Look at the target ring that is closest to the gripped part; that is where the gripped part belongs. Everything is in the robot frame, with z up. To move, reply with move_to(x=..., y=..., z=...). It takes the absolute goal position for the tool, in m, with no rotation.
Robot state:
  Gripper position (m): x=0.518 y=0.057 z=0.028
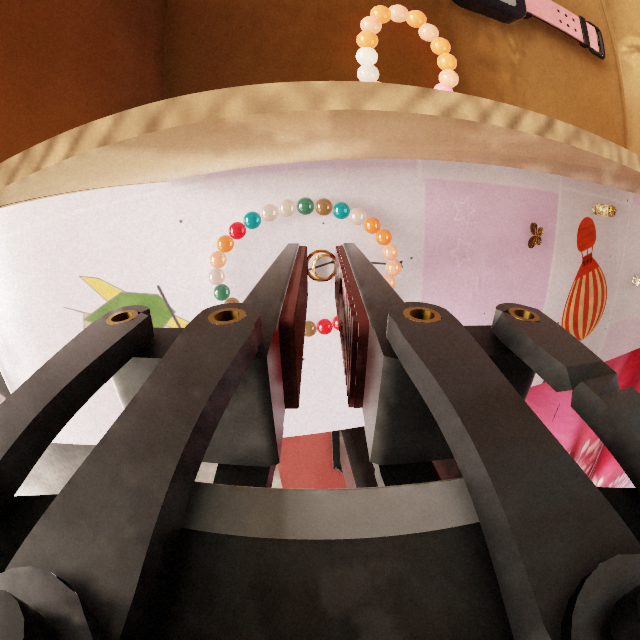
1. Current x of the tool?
0.518
